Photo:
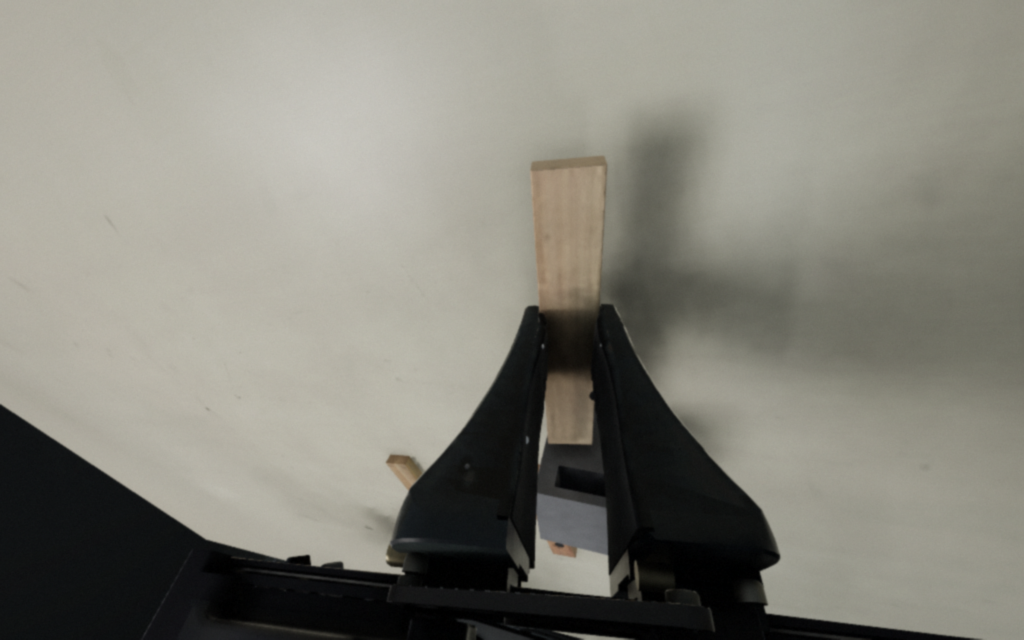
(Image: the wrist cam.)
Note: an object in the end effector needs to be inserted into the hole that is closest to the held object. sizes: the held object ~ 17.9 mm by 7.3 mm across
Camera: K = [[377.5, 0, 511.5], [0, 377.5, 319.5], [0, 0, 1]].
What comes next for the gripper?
Twist the object 11° clockwise, as seen from its back end. Shift the object 4 mm right and 15 mm to the near side. Then slide it straight in.

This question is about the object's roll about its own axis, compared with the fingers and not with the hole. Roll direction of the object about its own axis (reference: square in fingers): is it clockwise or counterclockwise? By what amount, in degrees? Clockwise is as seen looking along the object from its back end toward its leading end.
counterclockwise, 1°
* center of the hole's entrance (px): (581, 480)
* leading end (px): (569, 436)
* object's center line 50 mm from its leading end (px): (568, 346)
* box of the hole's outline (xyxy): [554, 465, 608, 497]
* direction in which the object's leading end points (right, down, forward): [0.10, 0.79, 0.60]
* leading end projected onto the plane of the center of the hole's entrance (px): (570, 447)
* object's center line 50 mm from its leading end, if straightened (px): (565, 346)
